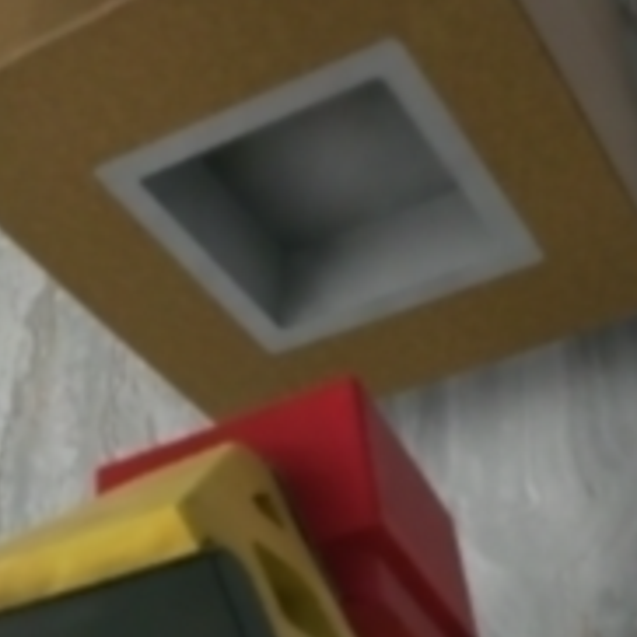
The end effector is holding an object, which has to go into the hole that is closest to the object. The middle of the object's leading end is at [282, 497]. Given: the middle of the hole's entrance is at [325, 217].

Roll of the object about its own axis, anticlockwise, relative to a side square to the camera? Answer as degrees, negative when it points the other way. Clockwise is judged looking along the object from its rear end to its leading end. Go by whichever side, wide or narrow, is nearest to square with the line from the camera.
22
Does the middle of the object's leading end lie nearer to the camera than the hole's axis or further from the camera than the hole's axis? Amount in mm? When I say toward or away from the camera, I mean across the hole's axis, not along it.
further, 7.7 mm
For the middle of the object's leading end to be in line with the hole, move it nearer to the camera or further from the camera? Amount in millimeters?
nearer, 7.7 mm
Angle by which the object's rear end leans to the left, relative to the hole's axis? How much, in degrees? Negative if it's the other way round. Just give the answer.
-7
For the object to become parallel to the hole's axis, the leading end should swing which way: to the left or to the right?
right
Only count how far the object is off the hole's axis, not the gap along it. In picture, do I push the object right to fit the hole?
Yes
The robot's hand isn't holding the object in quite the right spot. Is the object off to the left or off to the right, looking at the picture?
It's off to the left.
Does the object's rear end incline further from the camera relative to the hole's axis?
no
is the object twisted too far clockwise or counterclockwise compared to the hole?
clockwise
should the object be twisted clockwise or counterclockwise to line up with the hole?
counterclockwise
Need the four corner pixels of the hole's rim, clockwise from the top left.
[136, 179], [380, 74], [505, 251], [281, 331]
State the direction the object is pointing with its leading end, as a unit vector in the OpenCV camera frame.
[-0.08, -0.59, 0.81]
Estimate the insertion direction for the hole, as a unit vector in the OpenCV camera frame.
[0.05, -0.67, 0.74]
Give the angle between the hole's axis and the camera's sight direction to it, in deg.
47°
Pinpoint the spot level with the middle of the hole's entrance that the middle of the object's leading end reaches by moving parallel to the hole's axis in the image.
[294, 255]
